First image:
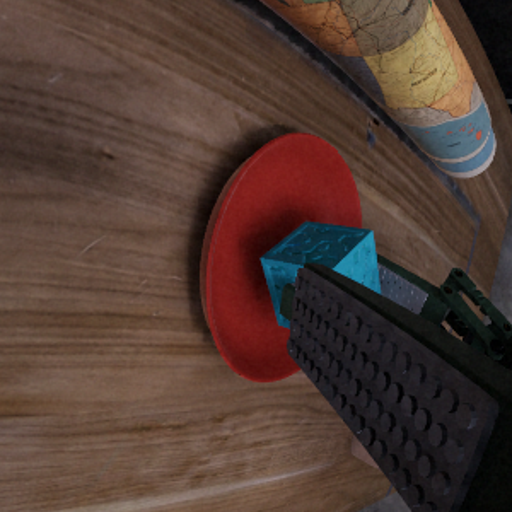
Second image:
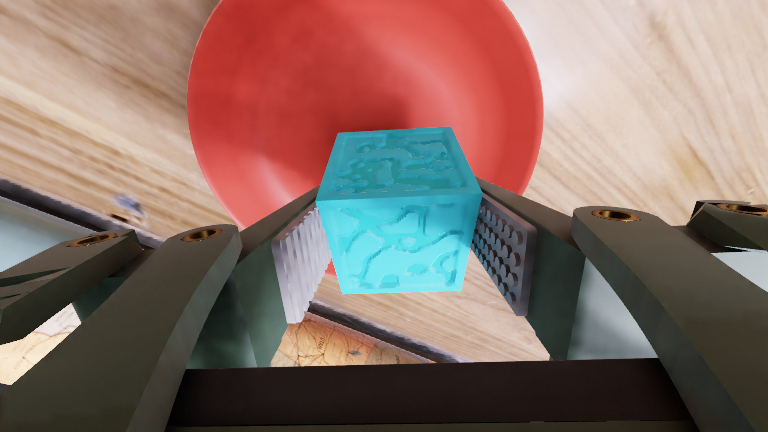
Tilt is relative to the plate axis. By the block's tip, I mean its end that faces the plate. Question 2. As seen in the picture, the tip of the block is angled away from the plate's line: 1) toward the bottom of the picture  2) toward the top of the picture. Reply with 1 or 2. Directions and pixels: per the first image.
1
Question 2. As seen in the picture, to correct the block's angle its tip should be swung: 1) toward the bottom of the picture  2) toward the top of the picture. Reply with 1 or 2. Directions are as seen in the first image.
2
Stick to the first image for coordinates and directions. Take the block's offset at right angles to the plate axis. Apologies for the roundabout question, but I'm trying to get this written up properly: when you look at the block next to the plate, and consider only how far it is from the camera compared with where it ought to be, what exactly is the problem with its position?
It's too close to the camera
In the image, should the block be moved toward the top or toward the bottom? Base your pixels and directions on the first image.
Top
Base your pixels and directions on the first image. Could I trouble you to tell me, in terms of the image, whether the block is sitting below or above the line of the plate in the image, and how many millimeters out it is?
Below, 7.7 mm
